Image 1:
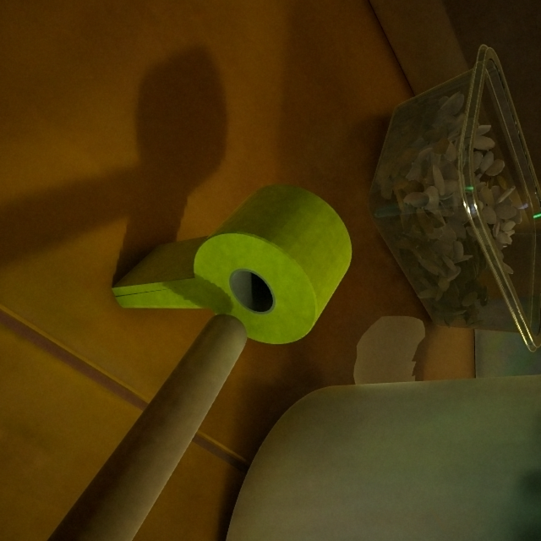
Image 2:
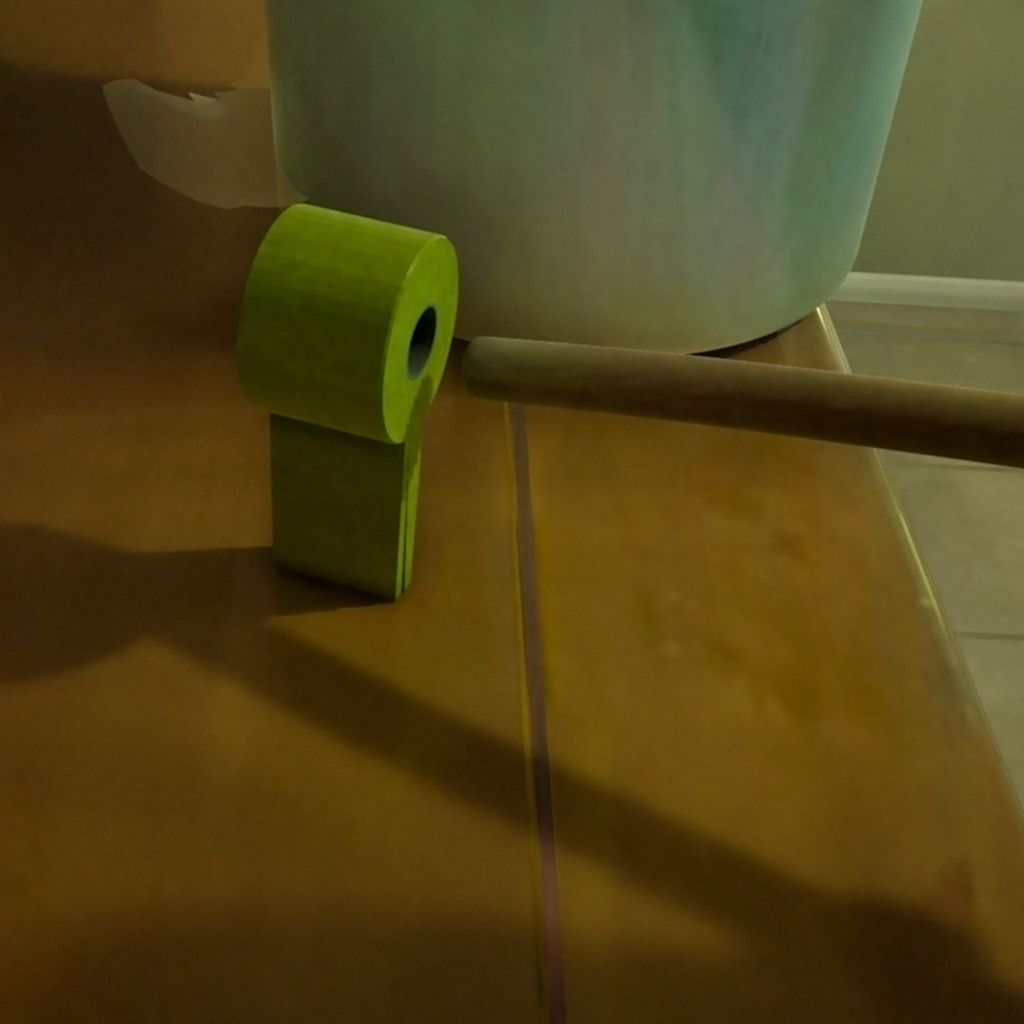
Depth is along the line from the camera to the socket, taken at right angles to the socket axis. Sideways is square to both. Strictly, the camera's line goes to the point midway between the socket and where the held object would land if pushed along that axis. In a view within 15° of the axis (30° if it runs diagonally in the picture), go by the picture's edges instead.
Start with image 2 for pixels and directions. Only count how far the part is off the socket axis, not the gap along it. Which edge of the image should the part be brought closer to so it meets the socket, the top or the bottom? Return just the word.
top
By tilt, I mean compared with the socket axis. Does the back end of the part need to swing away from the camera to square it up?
Yes
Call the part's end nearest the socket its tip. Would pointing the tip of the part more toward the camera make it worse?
No
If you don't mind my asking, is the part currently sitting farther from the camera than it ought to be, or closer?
farther
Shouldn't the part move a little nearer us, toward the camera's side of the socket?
Yes
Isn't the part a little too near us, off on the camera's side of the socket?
No
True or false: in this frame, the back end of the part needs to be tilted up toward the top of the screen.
False
